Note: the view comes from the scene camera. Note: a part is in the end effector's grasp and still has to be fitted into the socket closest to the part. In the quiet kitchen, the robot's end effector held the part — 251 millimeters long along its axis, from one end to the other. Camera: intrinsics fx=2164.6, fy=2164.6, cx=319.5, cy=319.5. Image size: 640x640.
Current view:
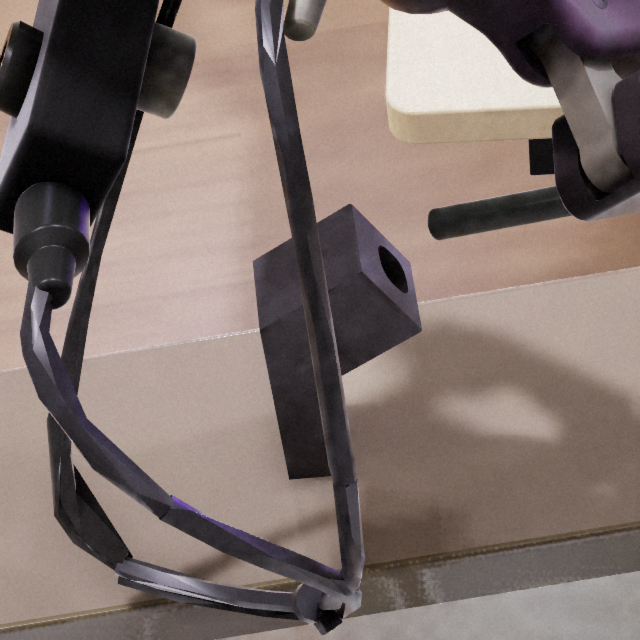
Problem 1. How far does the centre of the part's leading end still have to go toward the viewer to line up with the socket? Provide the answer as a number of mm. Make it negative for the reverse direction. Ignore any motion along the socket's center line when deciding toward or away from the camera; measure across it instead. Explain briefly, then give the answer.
Leading end at (431, 225), socket at (393, 269)
Gap along the axis ≈ 14.4 mm
Pushed straight in, it lands at (385, 252)
Its miss has a component of 2.0 px away from the viewer
Scale that way ≈ 1.23 px/mm
Offset = 2.0 / 1.23 = 1.6 mm
So: 1.6
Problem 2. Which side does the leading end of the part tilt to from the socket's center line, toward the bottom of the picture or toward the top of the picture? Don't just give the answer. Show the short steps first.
Leading end at (431, 225)
30 mm back along its center line: (540, 205)
If it were straight, that would be at (528, 169)
The difference has a component of 37.1 px toward the bottom of the picture
At about 3.93 px/mm, that's 37.1 / 3.93 = 9.4 mm
Its tail end leans asin(9.4 / 30) = 18° that way, so its leading end points toward the top of the picture
So: up
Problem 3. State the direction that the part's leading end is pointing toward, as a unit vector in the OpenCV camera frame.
[-0.91, 0.16, 0.39]
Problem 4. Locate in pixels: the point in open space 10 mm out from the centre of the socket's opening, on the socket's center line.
(424, 251)
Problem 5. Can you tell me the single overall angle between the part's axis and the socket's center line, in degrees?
19°
